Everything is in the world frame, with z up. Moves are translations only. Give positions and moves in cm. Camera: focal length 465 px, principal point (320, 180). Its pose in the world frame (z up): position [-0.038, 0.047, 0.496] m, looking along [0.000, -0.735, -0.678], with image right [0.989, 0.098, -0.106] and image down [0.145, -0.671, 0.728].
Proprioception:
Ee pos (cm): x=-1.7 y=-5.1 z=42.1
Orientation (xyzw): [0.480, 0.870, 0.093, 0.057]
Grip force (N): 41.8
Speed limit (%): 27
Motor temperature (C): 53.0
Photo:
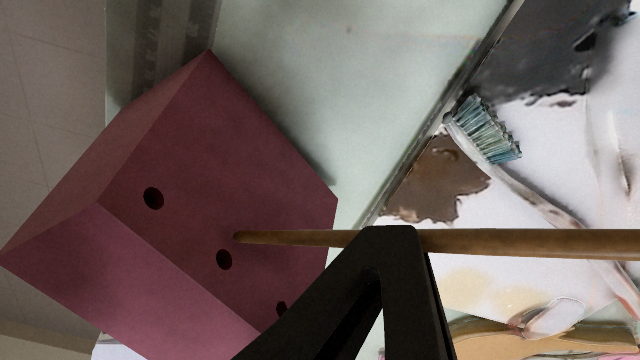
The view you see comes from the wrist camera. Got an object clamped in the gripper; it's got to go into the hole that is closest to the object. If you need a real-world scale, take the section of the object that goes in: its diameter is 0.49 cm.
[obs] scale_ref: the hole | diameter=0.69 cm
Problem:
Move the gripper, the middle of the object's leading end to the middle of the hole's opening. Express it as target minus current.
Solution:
x=-0.2 y=-0.1 z=0.9
